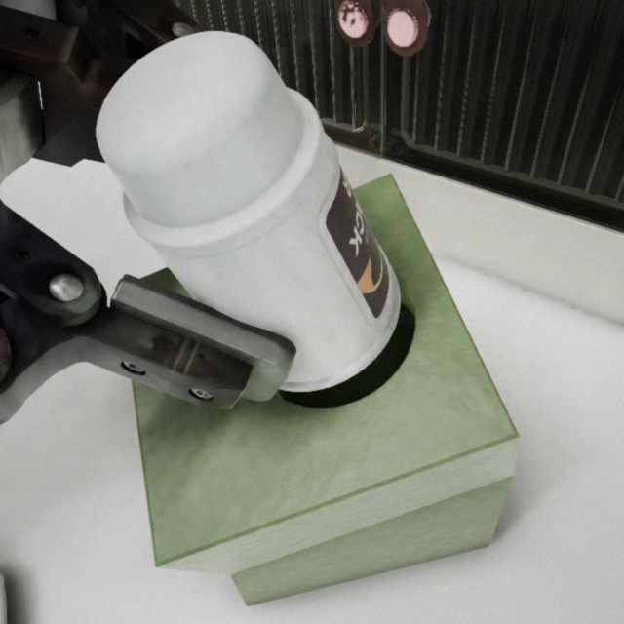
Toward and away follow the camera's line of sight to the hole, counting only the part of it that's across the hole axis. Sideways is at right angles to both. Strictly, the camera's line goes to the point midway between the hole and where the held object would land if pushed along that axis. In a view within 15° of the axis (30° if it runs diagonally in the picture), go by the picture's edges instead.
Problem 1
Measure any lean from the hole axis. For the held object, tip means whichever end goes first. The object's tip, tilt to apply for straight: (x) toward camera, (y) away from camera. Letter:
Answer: y
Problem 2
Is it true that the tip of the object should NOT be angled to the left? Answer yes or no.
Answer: no
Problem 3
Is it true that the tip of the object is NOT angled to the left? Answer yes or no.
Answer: yes
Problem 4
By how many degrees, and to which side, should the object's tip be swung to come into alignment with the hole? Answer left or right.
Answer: 2 degrees, left
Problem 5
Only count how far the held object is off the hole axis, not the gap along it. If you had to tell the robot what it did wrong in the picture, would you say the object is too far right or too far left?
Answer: I'd say it's too far left.
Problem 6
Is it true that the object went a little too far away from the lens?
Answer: Yes
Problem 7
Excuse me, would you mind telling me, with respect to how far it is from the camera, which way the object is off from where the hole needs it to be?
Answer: Too far from the camera
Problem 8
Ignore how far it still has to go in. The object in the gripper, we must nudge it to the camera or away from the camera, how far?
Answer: To the camera, 2 mm.
